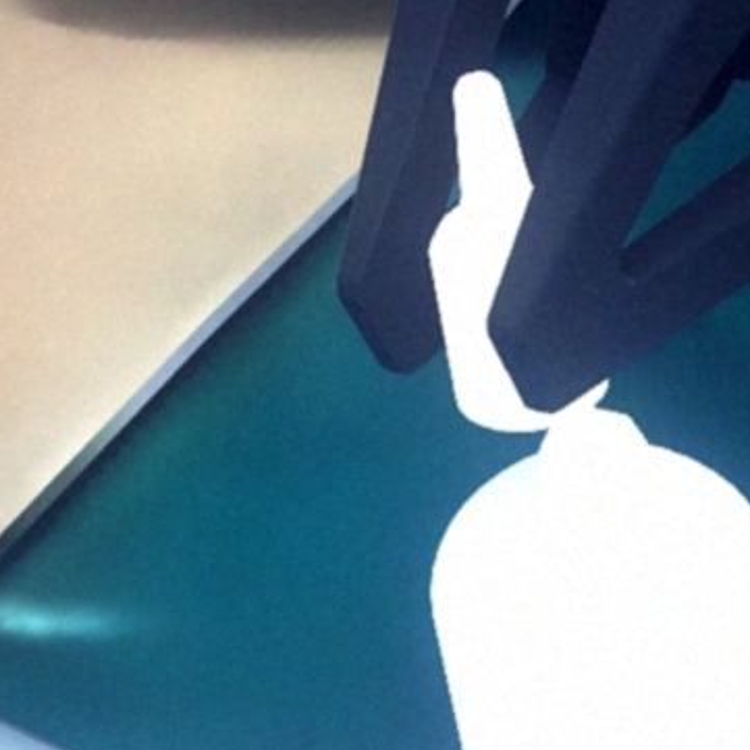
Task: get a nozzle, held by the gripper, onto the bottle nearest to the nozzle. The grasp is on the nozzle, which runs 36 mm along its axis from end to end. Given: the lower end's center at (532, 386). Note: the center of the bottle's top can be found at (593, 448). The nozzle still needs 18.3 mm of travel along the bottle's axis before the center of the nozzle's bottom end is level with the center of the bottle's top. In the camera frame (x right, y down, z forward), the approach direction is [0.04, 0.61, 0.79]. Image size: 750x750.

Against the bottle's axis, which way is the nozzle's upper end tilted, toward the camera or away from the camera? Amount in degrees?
Away, 14°
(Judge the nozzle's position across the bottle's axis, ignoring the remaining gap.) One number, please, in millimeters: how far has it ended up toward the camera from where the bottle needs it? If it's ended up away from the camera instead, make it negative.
+5.8 mm
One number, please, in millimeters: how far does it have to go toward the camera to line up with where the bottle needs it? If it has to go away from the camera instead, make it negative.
-5.8 mm
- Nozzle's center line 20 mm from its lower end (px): (504, 227)
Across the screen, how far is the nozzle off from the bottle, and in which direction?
6.3 mm to the left
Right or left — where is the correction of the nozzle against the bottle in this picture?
Right
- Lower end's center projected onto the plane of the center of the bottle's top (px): (544, 490)
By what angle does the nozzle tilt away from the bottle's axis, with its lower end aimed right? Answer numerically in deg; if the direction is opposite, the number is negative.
3
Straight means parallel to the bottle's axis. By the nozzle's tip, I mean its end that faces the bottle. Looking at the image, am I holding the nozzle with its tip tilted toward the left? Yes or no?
No
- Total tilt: 14°
